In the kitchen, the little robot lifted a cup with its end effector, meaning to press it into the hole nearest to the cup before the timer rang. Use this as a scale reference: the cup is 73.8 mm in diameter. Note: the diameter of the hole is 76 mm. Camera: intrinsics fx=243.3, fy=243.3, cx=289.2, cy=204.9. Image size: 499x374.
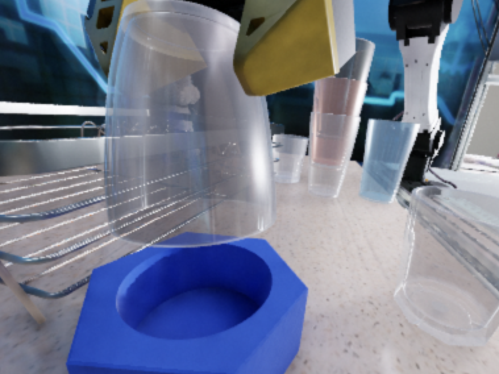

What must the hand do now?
Swing the cup's top 7° closer to the camera, pivoting on its lower end. Shift the cup 0.9 mm closer to the camera. Then guide it straight in.
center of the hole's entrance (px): (201, 278)
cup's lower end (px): (201, 217)
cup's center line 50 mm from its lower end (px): (195, 108)
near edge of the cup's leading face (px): (202, 247)
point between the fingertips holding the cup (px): (175, 90)
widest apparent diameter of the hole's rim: 158 px
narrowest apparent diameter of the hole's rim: 93 px
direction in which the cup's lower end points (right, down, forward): [-0.04, 0.97, 0.25]
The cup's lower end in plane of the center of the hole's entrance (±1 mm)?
no
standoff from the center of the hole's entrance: 35.6 mm
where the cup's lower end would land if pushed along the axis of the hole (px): (203, 277)
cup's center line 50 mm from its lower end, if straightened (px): (197, 108)
